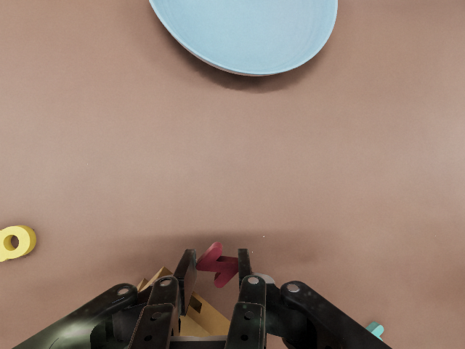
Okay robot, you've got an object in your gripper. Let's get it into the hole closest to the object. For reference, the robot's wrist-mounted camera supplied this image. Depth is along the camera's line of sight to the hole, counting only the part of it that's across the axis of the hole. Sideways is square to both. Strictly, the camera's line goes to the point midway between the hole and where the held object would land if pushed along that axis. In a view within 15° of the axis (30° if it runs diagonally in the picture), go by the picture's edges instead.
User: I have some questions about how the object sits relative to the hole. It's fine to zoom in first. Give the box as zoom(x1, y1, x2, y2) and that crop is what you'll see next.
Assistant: zoom(150, 230, 250, 330)
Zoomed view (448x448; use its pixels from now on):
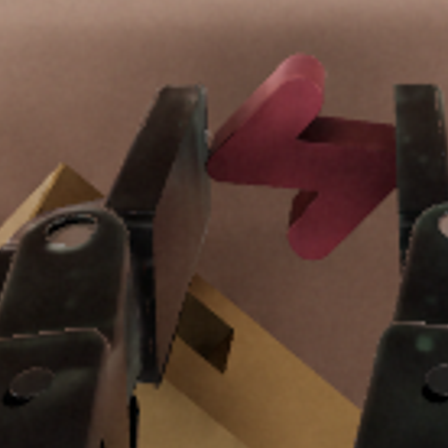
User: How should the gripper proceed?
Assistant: Shift the object 9.5 mm closer to the camera. Then push it straight in.
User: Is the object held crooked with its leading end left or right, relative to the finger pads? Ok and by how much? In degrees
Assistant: Left, 44°
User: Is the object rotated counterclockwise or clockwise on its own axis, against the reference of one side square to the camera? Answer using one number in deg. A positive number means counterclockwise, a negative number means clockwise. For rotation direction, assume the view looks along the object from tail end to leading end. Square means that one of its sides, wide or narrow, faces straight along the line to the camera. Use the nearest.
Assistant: 18
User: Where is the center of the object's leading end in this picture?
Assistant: [258, 205]
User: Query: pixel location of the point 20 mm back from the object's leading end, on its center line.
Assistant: [344, 116]
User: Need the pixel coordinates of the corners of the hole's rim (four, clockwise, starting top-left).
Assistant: [111, 227], [234, 329], [224, 375], [93, 267]
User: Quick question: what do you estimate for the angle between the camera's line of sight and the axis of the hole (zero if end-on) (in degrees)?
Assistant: 55°
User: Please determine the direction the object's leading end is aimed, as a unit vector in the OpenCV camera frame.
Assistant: [-0.67, 0.73, 0.12]
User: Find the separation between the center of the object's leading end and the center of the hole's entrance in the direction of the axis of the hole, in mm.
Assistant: 15.6 mm
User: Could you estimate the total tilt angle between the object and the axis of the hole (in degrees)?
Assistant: 1°
